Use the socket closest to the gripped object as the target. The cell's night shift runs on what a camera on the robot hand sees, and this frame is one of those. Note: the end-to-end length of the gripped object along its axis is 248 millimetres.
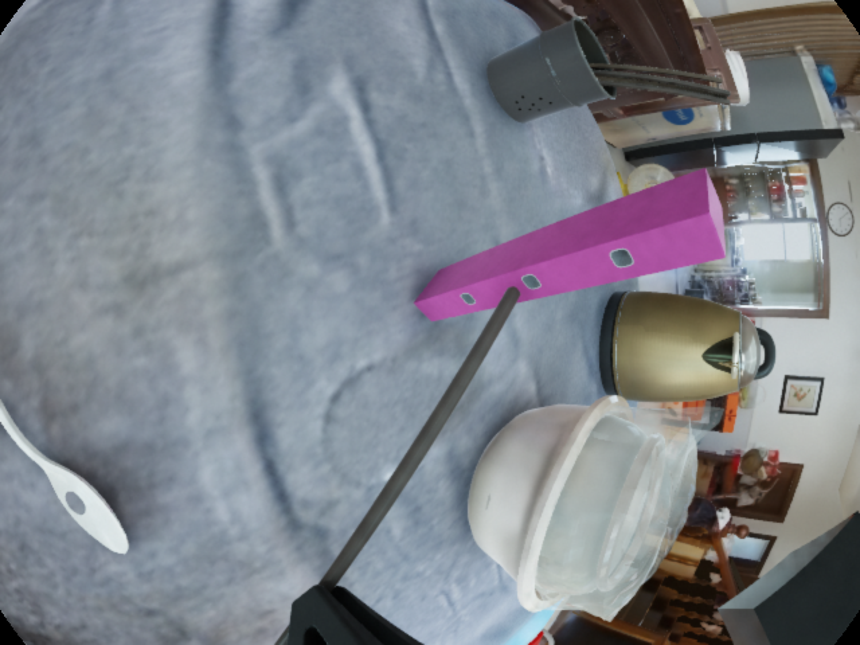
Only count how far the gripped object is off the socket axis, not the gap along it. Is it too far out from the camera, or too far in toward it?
Too far out from the camera, 2.2 mm.
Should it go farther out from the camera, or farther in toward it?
Farther in toward the camera, 2.2 mm.
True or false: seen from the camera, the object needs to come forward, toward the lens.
True
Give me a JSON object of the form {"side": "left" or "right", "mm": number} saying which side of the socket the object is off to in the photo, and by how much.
{"side": "left", "mm": 4.5}
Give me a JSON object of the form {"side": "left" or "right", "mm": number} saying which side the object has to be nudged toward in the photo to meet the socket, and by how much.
{"side": "right", "mm": 4.5}
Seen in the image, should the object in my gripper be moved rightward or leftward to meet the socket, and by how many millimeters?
Rightward, 4.5 mm
